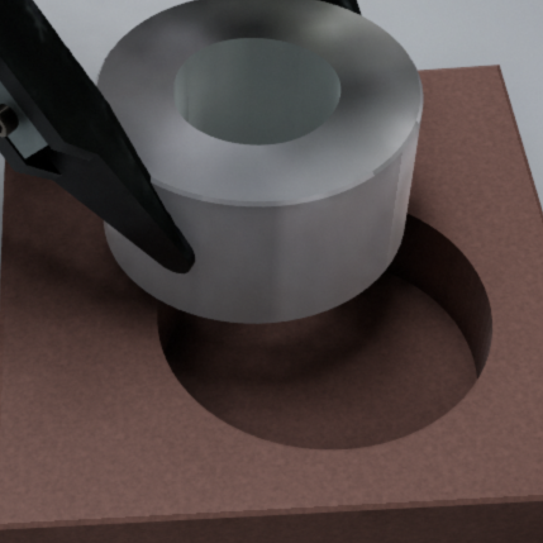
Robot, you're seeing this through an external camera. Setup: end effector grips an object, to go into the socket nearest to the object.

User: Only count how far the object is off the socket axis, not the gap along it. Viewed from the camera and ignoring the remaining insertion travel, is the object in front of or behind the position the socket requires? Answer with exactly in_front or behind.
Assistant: behind
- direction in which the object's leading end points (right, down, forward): [0.07, 0.61, 0.79]
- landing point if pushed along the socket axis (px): (253, 215)
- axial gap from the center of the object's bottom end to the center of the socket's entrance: 1 mm
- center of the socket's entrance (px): (322, 313)
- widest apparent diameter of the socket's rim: 335 px
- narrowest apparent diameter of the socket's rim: 252 px
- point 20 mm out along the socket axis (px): (328, 243)
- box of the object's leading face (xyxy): [104, 113, 405, 325]
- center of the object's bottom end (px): (253, 212)

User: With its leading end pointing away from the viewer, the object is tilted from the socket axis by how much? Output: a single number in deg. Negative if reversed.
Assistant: -1

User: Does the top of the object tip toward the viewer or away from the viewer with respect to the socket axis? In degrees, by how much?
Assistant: away, 1°

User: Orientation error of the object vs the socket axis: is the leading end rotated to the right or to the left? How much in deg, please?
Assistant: 0°
